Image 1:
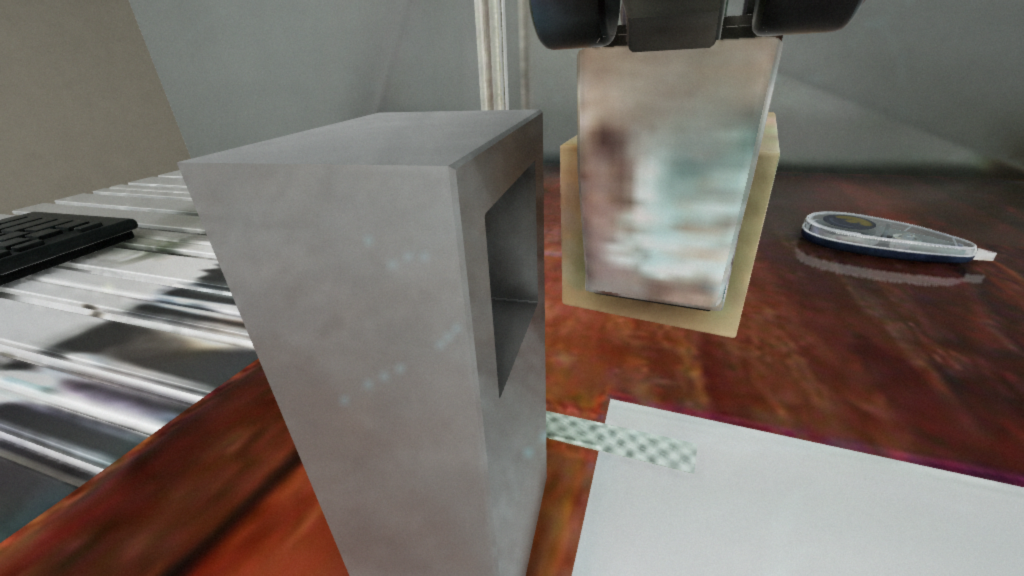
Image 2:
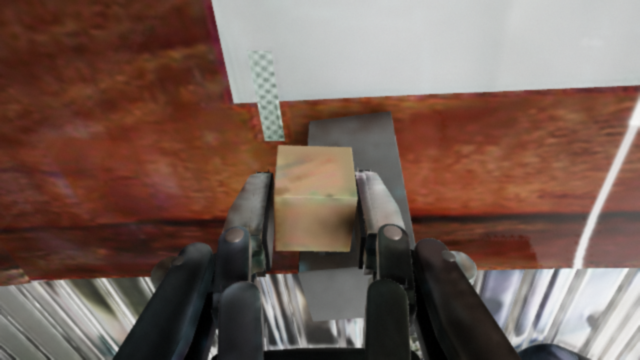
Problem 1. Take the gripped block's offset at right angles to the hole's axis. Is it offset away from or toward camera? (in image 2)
Toward

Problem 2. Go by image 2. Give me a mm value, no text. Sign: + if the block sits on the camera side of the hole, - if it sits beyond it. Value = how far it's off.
4.5

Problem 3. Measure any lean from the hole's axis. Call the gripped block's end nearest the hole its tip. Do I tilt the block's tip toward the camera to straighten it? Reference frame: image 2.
Yes.

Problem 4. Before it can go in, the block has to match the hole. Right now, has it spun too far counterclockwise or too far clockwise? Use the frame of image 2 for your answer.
counterclockwise

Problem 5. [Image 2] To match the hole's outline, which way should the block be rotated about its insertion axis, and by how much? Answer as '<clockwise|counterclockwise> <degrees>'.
clockwise 2

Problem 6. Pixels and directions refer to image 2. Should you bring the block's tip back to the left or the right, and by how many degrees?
The right, 12°

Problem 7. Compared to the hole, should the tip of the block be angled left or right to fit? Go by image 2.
Right.

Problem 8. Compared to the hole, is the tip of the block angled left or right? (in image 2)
Left.

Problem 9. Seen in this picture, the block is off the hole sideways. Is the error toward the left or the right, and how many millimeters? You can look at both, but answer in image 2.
Toward the left, 18.1 mm
